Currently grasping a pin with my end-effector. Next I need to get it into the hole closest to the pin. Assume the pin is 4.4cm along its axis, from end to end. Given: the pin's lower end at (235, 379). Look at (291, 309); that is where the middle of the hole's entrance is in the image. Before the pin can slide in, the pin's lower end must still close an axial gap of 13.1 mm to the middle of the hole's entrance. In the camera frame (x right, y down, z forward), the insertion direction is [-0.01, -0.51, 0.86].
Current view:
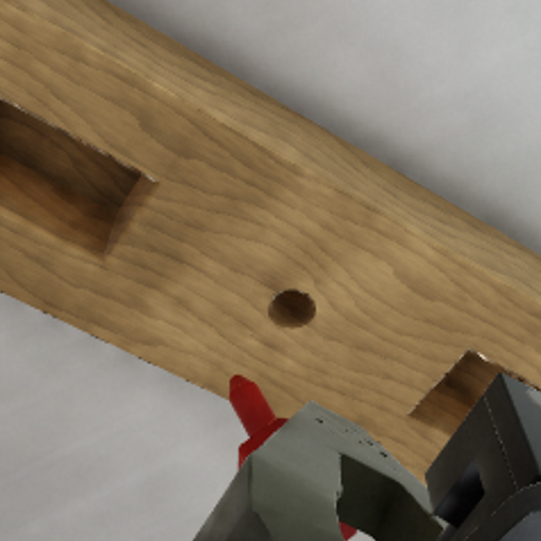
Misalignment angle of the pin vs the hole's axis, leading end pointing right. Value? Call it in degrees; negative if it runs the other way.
-24
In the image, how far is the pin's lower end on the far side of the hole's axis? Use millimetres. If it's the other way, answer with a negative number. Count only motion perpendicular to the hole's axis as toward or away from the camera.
9.9
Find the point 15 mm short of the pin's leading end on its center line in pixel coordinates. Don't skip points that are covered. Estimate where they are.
(261, 425)
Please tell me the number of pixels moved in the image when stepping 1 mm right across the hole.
4.4
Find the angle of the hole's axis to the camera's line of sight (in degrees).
37°
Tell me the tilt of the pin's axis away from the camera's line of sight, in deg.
47°
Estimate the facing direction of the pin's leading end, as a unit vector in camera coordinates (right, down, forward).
[-0.42, -0.50, 0.76]
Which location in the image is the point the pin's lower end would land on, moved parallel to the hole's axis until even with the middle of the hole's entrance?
(238, 341)
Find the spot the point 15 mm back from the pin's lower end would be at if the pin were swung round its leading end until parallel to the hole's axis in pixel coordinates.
(231, 427)
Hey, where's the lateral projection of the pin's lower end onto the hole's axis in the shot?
(291, 346)
